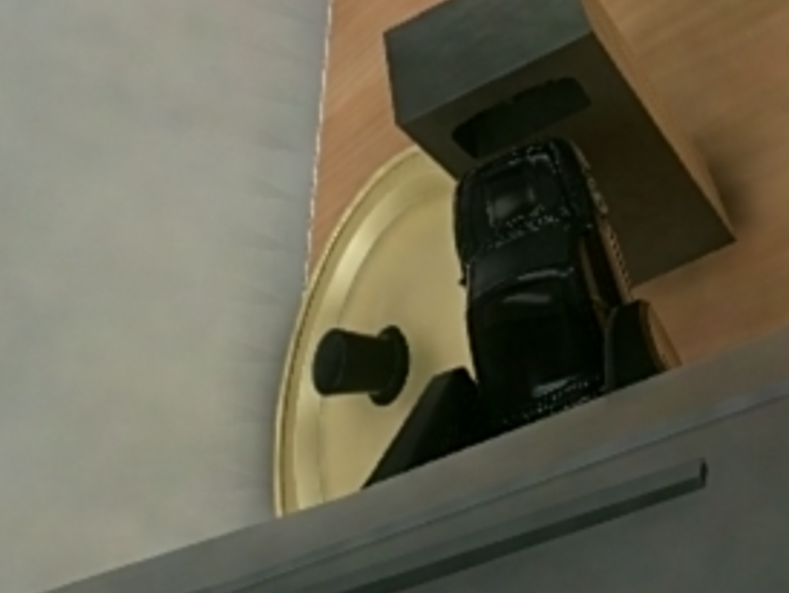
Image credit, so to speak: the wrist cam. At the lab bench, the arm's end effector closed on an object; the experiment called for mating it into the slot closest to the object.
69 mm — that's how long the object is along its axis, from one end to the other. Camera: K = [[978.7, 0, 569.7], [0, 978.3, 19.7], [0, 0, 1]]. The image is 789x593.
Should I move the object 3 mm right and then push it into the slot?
Not yet. Tilt the object's tail end 8 degrees closer to the camera, pivoting on its leading end. Then make that move, and guide it straight in.

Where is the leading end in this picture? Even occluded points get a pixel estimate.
[511, 155]

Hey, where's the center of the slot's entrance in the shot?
[519, 116]

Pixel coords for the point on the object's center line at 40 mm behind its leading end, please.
[562, 352]

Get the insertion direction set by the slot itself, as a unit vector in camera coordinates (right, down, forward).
[-0.23, -0.69, 0.69]

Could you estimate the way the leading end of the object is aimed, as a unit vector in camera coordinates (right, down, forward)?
[-0.25, -0.78, 0.58]

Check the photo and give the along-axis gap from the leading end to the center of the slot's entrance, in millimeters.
9 mm

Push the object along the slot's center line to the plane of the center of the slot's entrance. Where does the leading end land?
[503, 120]

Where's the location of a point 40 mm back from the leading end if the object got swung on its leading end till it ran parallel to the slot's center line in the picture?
[555, 340]
